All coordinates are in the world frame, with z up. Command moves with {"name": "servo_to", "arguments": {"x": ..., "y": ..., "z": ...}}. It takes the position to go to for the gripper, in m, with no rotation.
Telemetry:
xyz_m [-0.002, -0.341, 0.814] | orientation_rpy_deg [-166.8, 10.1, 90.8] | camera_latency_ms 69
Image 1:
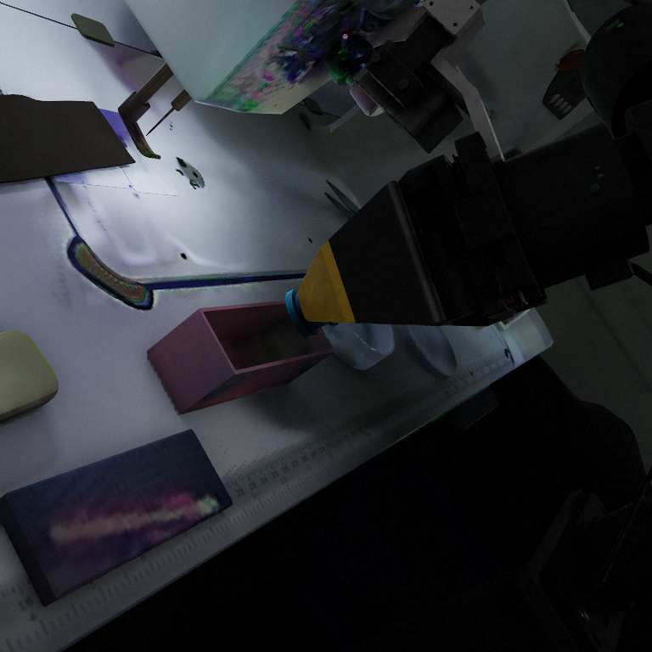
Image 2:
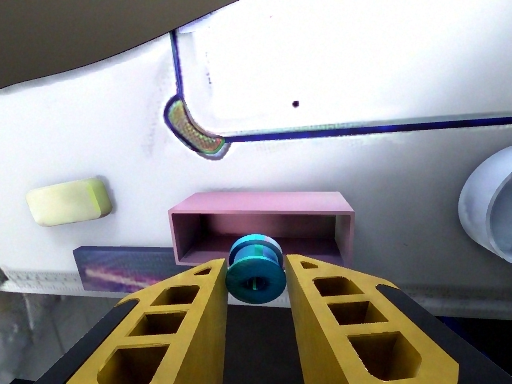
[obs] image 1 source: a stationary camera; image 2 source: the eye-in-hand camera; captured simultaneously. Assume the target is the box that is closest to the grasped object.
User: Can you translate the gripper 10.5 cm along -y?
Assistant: {"name": "servo_to", "arguments": {"x": -0.002, "y": -0.446, "z": 0.814}}
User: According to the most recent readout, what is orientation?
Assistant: [-166.8, 10.1, 90.8]
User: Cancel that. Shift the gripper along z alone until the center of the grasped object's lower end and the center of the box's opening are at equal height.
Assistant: {"name": "servo_to", "arguments": {"x": -0.002, "y": -0.341, "z": 0.799}}
